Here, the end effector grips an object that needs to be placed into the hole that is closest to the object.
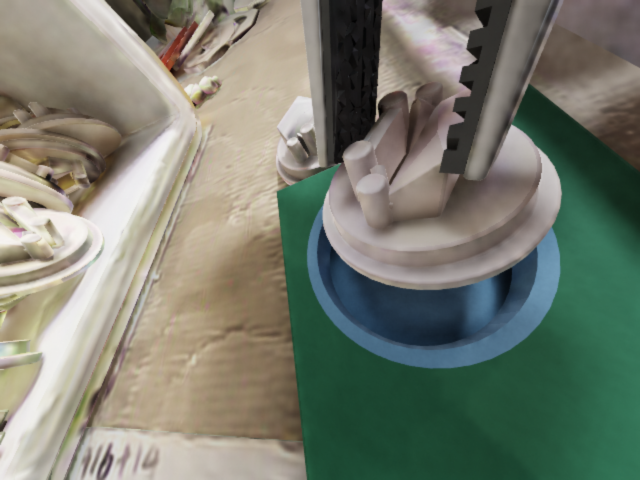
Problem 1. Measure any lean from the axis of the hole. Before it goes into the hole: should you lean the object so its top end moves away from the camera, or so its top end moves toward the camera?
toward

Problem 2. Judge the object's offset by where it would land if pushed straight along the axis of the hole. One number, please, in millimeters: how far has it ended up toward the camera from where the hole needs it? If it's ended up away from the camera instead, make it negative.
-12.5 mm

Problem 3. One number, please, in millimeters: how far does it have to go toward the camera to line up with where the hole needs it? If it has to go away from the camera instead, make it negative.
+12.5 mm

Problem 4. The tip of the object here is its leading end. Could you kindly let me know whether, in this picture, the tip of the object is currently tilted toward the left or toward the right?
The tip is tilted toward the right.

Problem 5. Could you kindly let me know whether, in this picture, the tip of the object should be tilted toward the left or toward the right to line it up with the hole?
The tip should be tilted toward the left.

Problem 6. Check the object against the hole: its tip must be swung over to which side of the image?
Left

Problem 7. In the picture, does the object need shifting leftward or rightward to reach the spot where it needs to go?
It needs shifting leftward.
